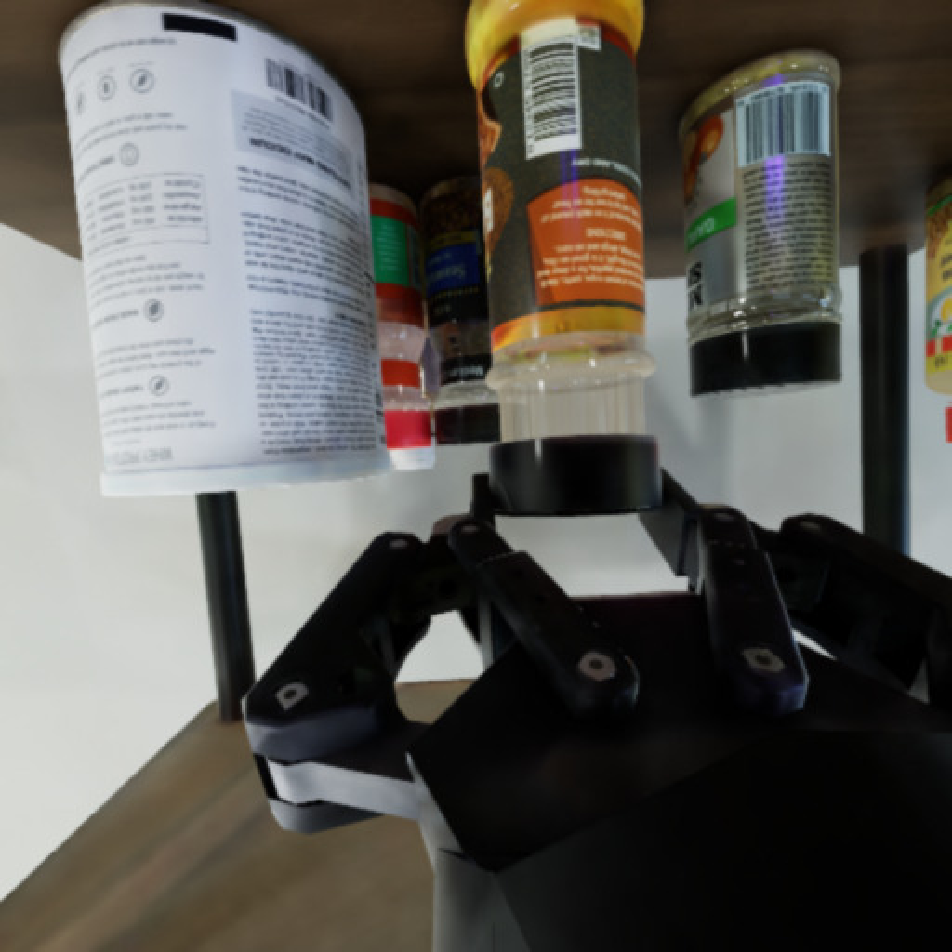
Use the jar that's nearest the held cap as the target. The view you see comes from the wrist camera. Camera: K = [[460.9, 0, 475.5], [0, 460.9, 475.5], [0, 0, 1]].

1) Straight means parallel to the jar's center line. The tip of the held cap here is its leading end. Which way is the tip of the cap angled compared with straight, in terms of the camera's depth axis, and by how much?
Away from the camera, 5°
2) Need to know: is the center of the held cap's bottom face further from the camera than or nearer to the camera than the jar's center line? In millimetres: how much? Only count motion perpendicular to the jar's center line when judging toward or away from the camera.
Unclear from this view: somewhere between 15.0 mm nearer and 6.0 mm further. I'd look again from closer, or from another side.
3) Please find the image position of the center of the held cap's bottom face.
[570, 444]
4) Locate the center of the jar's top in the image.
[568, 385]
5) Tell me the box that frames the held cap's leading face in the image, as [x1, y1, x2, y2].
[488, 433, 658, 451]
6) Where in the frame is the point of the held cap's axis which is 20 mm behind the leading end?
[573, 504]
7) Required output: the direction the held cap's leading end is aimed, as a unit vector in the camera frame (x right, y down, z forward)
[-0.04, -1.00, 0.03]
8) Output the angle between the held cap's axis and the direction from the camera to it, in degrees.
85 degrees
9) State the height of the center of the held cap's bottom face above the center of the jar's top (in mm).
19.4 mm
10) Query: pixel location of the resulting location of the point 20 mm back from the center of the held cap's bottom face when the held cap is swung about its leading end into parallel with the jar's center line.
[573, 503]
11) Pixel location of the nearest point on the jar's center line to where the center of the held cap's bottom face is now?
[571, 444]
